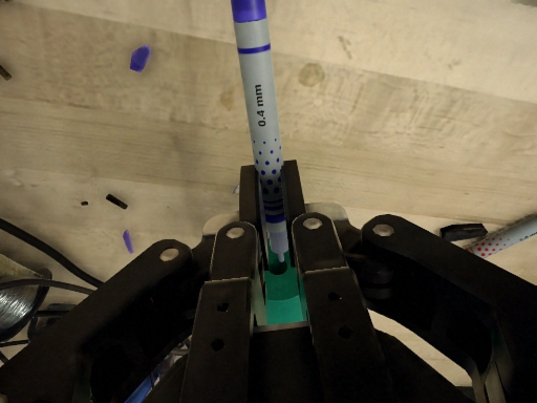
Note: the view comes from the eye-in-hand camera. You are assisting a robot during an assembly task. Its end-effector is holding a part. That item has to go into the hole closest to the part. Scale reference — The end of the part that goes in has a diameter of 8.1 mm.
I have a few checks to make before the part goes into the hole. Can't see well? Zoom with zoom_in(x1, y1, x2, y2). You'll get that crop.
zoom_in(230, 200, 340, 310)
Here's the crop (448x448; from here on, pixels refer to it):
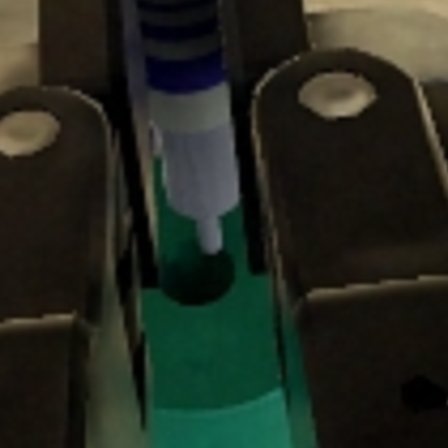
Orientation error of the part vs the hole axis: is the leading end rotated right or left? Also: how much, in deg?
right, 1°
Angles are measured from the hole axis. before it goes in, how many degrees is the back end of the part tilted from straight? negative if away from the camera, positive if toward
-11°
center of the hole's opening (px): (195, 272)
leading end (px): (211, 250)
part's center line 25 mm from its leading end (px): (188, 65)
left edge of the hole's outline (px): (155, 276)
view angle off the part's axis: 48°
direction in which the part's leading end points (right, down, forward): [0.11, 0.83, 0.54]
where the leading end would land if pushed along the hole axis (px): (213, 270)
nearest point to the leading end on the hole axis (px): (193, 252)
